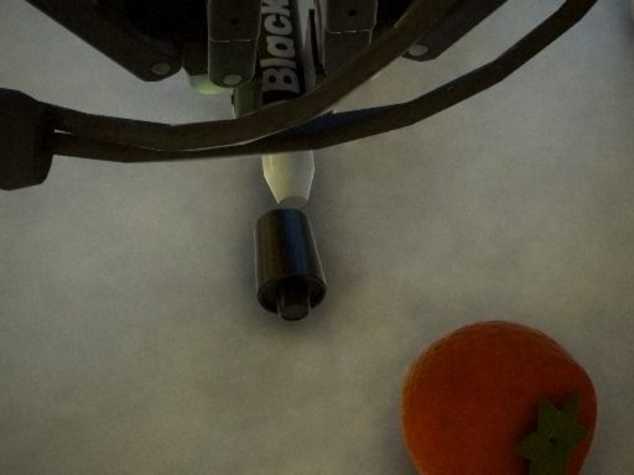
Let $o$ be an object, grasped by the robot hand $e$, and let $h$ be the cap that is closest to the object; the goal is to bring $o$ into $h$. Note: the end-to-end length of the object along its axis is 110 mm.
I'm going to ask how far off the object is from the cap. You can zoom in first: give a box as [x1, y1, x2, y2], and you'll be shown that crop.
[220, 80, 430, 290]
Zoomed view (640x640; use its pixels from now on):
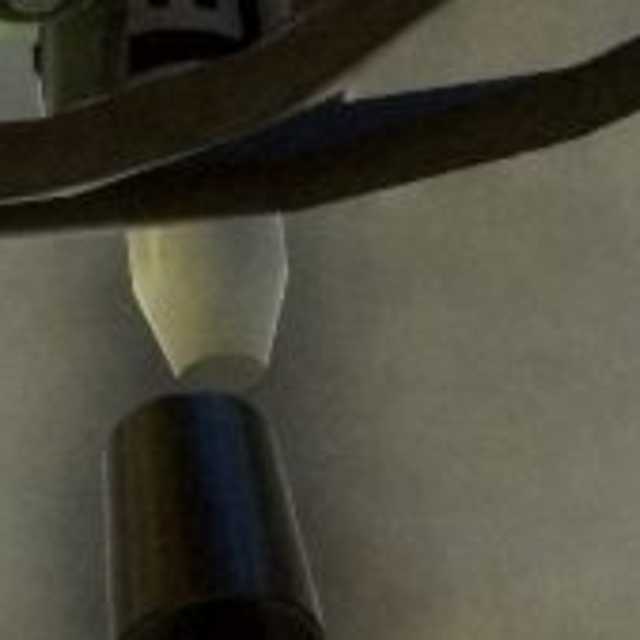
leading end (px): (222, 374)
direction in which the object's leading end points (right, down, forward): [0.12, 0.90, -0.42]

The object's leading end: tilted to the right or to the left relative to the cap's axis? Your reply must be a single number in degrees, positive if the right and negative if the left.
-2
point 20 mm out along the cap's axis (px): (163, 276)
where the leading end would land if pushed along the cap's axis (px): (230, 427)
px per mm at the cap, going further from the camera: 6.7
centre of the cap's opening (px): (188, 443)
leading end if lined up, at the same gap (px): (180, 391)

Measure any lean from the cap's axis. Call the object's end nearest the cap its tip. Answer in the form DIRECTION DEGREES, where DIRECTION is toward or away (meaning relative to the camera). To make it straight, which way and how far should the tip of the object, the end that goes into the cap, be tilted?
toward 12
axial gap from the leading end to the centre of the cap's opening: 6 mm
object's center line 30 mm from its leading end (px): (187, 92)
